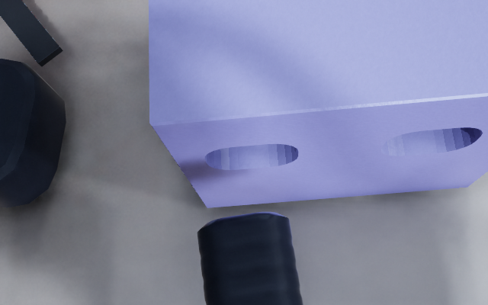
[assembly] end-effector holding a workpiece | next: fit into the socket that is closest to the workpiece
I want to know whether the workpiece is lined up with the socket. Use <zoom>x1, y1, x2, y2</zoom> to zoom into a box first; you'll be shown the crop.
<zoom>110, 25, 390, 305</zoom>
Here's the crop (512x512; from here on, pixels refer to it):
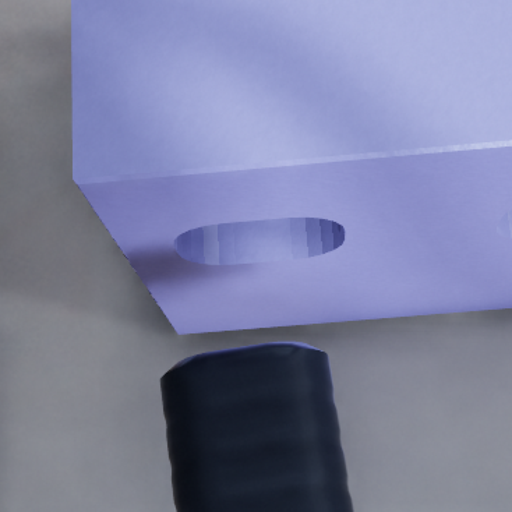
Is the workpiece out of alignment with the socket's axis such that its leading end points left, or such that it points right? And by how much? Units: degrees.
Left, 5 deg
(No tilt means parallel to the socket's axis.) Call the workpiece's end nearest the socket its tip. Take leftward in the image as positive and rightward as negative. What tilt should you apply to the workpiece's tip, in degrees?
-5°
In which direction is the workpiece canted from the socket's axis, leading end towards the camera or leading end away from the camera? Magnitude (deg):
Away, 4 deg
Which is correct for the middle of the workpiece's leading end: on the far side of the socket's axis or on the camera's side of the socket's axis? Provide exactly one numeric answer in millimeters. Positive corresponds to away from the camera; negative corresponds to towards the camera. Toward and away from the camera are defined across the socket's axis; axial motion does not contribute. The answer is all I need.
3
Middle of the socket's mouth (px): (260, 242)
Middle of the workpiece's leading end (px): (243, 361)
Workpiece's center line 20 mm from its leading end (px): (260, 478)
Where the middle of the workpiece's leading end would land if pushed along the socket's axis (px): (236, 249)
